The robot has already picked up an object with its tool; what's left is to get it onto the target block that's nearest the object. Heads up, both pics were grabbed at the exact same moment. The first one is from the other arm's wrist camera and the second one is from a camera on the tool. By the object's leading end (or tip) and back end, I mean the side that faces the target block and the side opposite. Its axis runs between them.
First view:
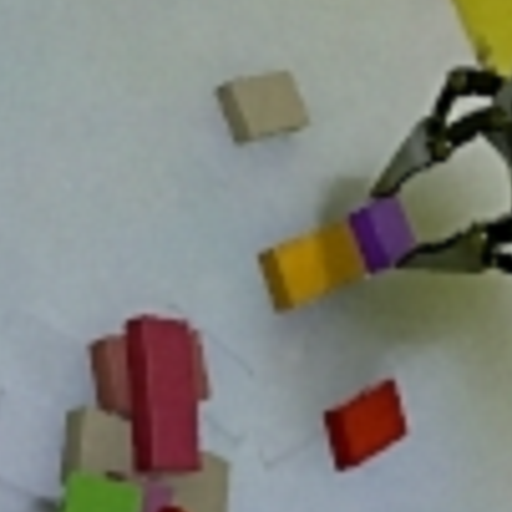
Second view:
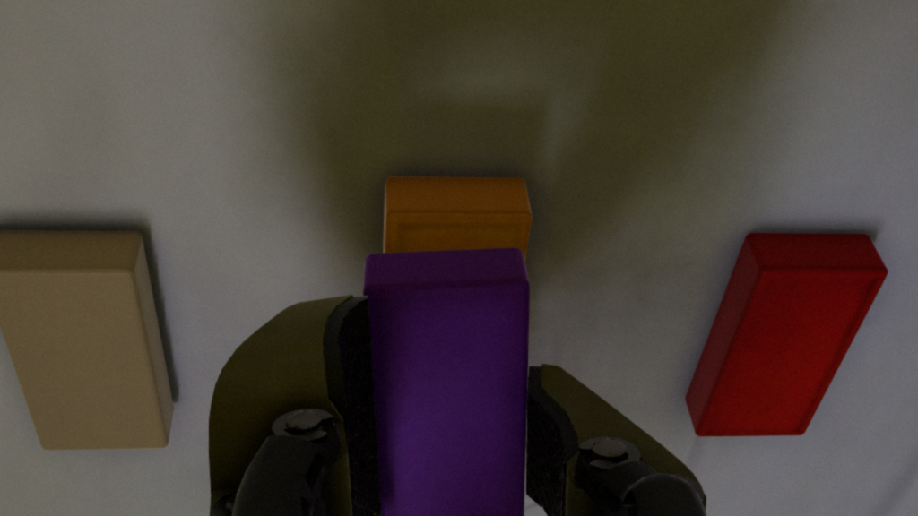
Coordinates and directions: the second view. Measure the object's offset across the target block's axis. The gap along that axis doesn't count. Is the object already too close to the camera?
Yes

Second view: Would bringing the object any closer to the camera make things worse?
Yes

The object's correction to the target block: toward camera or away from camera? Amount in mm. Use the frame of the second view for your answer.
Away from camera, 19 mm.

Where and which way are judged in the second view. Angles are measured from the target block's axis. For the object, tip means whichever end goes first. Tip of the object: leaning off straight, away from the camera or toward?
Away

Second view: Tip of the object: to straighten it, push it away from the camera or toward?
Toward

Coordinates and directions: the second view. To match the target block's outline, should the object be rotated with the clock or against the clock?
with

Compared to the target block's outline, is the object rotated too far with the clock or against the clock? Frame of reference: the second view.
against
